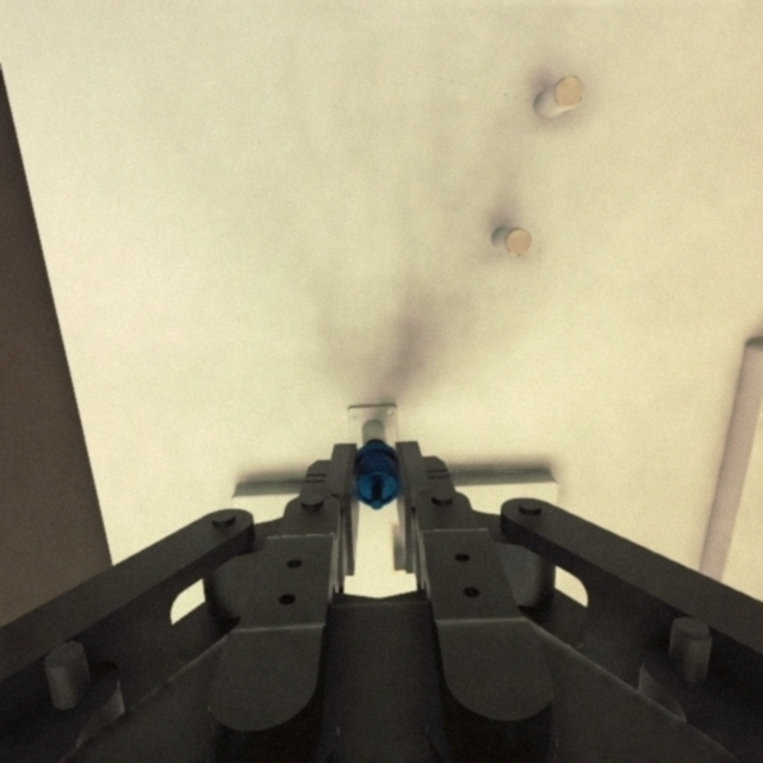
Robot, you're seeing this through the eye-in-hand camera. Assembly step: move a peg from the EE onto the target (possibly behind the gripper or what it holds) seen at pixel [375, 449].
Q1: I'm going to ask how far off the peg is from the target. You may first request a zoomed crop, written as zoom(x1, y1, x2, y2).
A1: zoom(330, 410, 450, 530)
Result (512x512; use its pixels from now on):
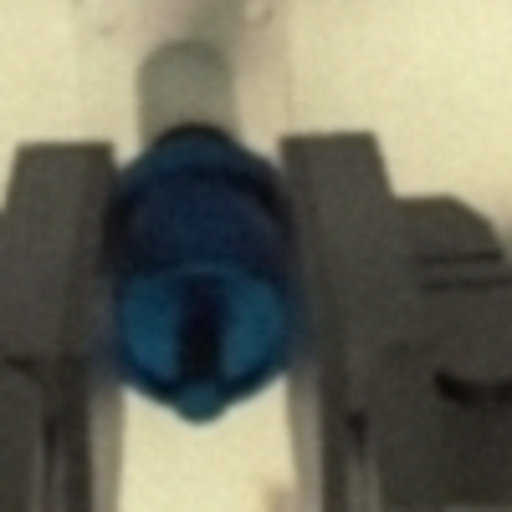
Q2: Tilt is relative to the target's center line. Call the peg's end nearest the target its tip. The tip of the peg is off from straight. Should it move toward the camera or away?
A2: away
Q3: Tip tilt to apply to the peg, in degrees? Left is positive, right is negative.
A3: +2.0°
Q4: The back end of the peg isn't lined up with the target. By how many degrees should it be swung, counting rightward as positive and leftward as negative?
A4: +2.0°
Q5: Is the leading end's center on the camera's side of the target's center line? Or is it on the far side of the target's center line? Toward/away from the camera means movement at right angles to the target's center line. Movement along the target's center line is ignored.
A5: far side
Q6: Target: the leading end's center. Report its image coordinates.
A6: (200, 210)
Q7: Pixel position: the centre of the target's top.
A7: (193, 168)
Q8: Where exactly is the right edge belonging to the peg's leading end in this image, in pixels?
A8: (295, 204)
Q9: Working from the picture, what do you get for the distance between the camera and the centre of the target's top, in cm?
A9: 17.1 cm
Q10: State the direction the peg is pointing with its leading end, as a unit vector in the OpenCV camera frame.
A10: [-0.02, -0.46, 0.89]
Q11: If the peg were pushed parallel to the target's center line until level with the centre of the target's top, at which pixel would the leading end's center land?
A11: (198, 191)
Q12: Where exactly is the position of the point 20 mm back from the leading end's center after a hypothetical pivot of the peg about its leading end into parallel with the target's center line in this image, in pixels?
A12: (210, 348)
